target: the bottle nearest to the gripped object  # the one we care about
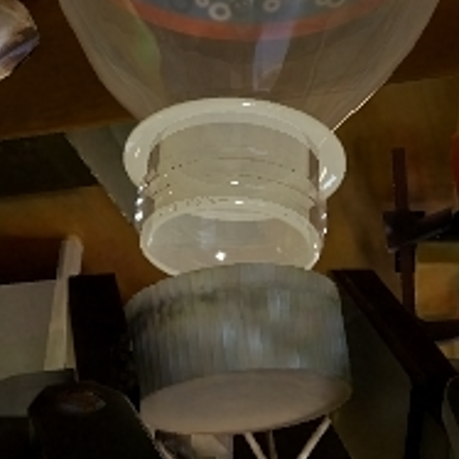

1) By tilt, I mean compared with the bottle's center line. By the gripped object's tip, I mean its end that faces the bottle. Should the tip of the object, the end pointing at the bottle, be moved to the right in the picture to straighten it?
Yes

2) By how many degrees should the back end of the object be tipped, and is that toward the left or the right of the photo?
10°, toward the left.

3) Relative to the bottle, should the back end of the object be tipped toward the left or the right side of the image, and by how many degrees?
Toward the left side, 10 degrees

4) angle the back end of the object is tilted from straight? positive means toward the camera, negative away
-3°

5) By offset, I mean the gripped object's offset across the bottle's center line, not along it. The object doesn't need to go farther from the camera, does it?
No, it doesn't.

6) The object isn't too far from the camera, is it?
Yes, it is.
